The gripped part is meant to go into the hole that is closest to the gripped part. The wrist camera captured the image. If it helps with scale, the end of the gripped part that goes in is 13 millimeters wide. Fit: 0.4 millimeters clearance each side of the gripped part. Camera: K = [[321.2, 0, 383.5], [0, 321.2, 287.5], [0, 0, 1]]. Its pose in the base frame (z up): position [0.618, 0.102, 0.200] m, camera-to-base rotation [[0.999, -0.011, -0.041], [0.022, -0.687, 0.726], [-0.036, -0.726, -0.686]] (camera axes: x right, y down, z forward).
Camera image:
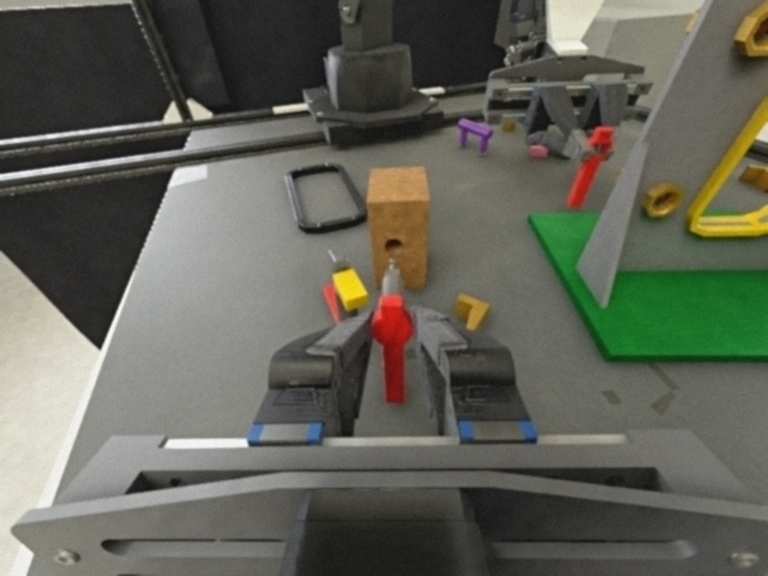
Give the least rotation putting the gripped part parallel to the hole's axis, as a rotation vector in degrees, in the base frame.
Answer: [12, 0, 0]
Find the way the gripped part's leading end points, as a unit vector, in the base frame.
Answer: [0.00, 0.98, -0.21]
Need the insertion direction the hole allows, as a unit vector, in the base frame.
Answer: [0.00, 1.00, 0.00]
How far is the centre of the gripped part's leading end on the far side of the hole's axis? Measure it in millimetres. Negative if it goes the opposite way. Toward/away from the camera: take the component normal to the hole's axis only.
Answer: 2.0
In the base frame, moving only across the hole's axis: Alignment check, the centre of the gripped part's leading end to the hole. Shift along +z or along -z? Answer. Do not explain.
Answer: +z
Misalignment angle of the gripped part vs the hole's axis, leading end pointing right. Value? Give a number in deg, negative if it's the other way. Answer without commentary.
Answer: 0.3
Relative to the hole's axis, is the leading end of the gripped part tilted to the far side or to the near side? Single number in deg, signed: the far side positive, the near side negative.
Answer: 12.2
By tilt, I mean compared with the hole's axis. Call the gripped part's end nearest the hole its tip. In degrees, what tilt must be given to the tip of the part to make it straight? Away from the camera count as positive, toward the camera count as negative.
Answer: -12.2°
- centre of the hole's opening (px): (393, 246)
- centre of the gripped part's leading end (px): (393, 263)
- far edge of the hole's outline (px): (393, 254)
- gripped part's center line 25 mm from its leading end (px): (392, 282)
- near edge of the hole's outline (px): (393, 238)
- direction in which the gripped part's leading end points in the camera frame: [0.03, -0.52, 0.85]
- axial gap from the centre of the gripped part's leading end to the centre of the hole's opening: 17.2 mm
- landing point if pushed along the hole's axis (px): (393, 248)
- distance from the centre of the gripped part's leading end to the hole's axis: 2.1 mm
